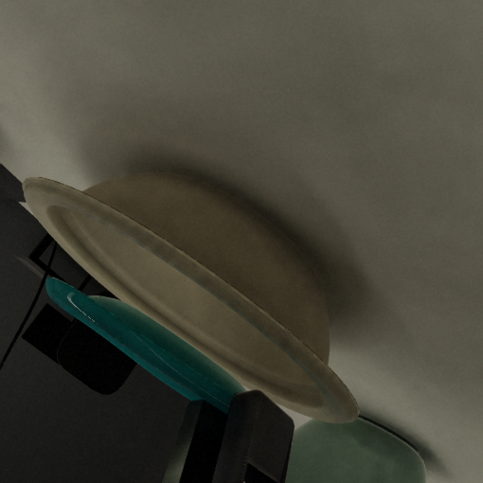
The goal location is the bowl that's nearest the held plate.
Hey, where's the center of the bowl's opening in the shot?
(173, 316)
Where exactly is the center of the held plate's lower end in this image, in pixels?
(180, 346)
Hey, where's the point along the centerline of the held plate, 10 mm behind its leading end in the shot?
(163, 369)
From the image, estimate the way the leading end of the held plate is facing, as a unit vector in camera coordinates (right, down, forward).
[0.58, -0.77, 0.27]
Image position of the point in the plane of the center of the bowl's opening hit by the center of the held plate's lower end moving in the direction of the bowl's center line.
(196, 323)
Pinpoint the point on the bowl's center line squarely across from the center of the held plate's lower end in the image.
(158, 337)
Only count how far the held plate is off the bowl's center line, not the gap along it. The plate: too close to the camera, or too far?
Too close
